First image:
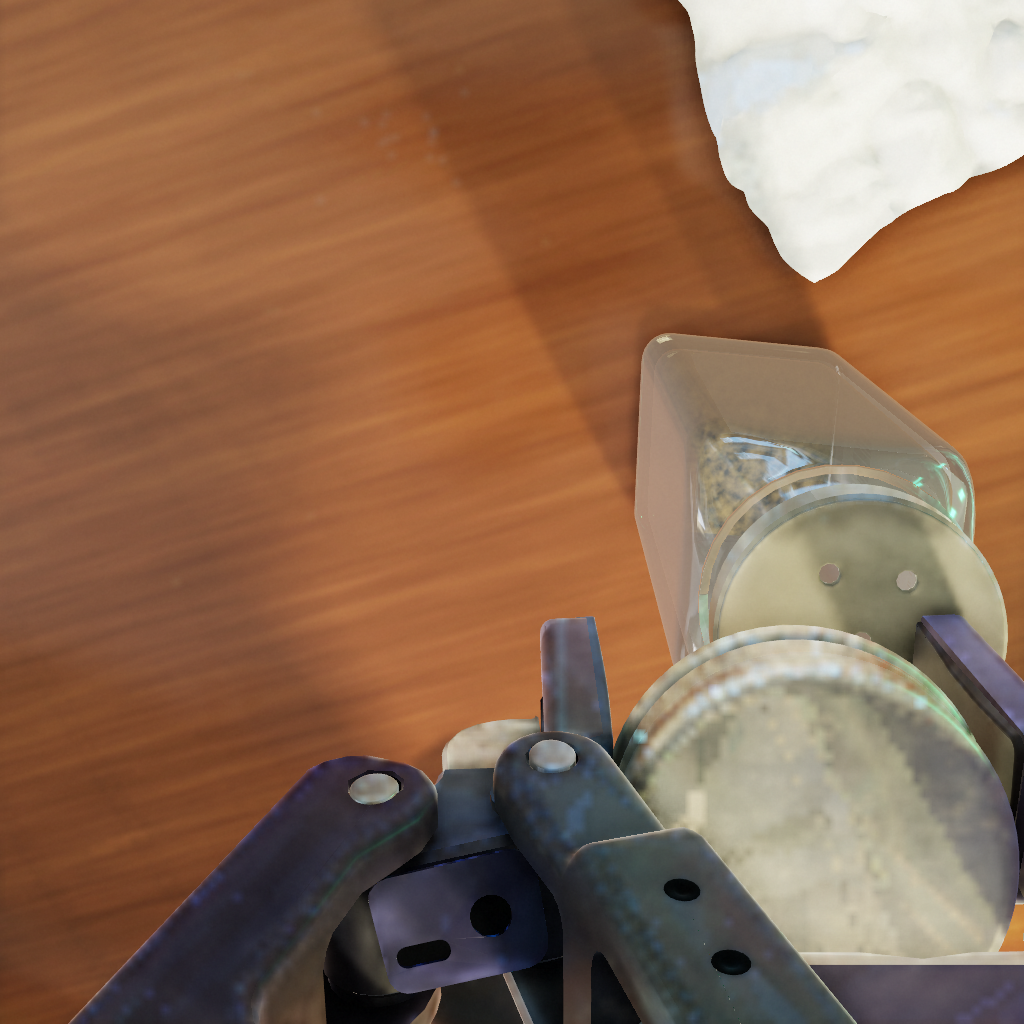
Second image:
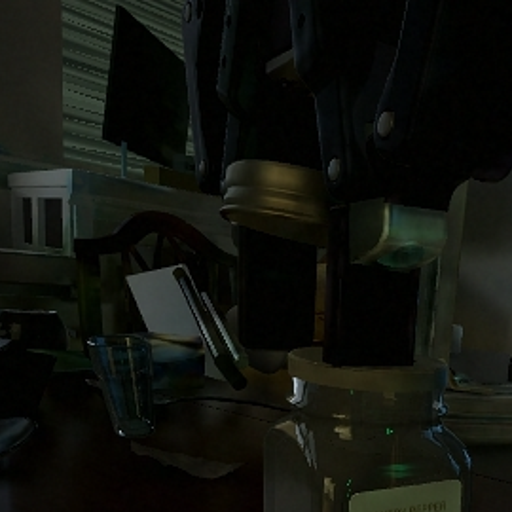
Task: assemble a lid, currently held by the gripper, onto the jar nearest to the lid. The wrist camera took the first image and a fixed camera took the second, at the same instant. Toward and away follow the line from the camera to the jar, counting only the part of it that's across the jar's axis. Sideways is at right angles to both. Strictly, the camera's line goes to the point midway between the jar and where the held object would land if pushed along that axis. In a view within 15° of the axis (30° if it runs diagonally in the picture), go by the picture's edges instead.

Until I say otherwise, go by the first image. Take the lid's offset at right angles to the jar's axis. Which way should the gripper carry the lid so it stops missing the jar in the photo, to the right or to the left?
It should carry it to the right.
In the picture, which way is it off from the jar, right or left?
left
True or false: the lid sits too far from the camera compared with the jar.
True
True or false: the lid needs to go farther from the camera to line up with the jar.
False
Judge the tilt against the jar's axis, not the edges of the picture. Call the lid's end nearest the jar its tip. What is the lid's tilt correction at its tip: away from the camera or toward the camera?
The tip needs 5.9° toward the camera.
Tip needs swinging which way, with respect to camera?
Toward the camera.
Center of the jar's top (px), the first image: [860, 645]
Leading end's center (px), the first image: [797, 819]
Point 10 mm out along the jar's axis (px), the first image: [883, 675]
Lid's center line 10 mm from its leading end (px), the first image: [819, 858]
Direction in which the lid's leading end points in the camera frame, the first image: [0.00, -0.18, 0.98]
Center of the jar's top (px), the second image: [368, 356]
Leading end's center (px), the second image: [313, 237]
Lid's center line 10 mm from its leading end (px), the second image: [319, 197]
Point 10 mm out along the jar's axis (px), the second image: [371, 317]
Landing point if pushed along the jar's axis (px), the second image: [306, 348]
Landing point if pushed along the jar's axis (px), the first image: [748, 710]
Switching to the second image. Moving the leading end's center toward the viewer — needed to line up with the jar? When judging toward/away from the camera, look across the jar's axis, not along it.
Yes
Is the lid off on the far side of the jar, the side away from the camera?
Yes
